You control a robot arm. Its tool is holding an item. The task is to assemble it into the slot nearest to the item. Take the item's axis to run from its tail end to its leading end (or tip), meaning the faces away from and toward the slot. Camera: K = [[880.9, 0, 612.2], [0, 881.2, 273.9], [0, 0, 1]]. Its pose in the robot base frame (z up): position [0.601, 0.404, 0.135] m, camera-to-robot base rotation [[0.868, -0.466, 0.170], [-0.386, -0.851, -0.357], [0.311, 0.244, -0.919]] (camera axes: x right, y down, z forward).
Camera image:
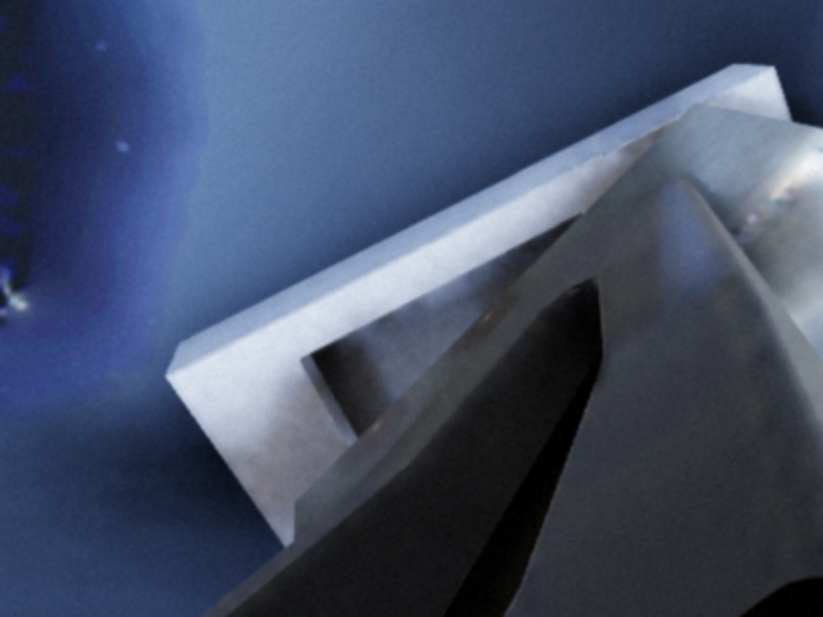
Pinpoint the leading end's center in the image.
(552, 355)

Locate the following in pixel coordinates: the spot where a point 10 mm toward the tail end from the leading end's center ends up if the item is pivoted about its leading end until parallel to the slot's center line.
(576, 386)

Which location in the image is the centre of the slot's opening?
(537, 313)

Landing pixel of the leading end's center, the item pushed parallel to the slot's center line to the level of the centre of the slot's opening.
(507, 295)

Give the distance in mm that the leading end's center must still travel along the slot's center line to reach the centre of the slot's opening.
26.4 mm

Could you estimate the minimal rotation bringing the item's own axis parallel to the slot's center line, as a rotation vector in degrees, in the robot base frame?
[-1, 1, 0]

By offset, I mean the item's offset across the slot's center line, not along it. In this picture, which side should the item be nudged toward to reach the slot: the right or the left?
It should be nudged toward the right.

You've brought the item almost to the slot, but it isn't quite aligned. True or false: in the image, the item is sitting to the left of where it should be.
True

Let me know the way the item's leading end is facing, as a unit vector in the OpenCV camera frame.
[-0.31, -0.26, 0.92]

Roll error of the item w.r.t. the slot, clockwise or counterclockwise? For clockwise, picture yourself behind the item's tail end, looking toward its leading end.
counterclockwise

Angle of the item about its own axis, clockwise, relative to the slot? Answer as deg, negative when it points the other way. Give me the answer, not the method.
-18.5

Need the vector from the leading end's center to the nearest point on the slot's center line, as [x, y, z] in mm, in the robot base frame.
[2.7, -4.7, 0.0]

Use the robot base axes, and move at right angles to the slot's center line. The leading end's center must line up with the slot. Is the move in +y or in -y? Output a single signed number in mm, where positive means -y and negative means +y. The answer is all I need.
4.7

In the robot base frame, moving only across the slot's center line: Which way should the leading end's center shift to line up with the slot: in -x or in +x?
+x

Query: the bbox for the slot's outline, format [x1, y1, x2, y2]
[293, 150, 747, 480]

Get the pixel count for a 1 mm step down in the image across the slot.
6.5

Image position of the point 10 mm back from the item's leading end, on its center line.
(575, 388)

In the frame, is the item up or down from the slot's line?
It's up from the line in the frame.

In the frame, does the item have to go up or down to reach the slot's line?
It has to go down in the frame.

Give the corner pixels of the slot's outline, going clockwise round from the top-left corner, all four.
(293, 361), (700, 150), (747, 271), (368, 480)

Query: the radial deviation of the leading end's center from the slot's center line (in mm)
5.4
